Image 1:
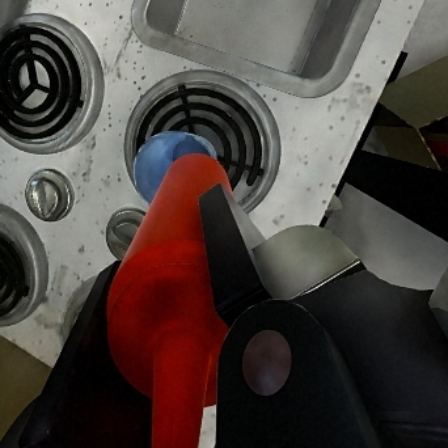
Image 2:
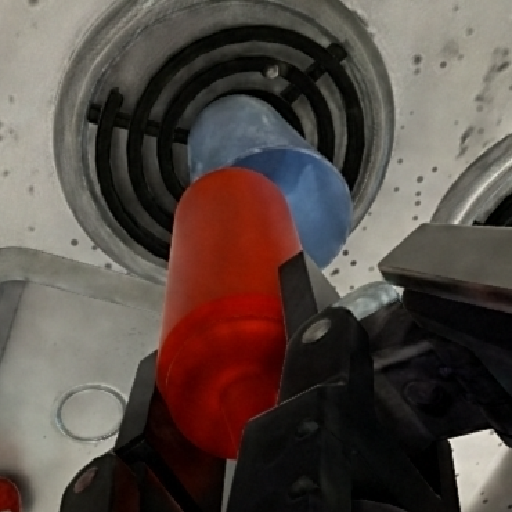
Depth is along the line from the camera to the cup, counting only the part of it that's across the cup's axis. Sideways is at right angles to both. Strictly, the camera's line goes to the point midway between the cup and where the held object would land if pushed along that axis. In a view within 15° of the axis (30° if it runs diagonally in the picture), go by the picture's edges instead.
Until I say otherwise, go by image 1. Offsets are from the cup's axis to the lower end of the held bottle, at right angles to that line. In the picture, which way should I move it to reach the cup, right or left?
left
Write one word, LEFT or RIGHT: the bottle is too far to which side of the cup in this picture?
RIGHT
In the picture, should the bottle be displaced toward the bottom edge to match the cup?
No
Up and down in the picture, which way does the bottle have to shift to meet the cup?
Up
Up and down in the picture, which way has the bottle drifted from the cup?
Down
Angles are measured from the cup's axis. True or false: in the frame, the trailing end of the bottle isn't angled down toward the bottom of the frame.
False
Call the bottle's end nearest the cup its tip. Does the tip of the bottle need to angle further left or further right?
Further right
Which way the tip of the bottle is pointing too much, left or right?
It points too much to the left.
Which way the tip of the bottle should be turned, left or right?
It should be turned to the right.
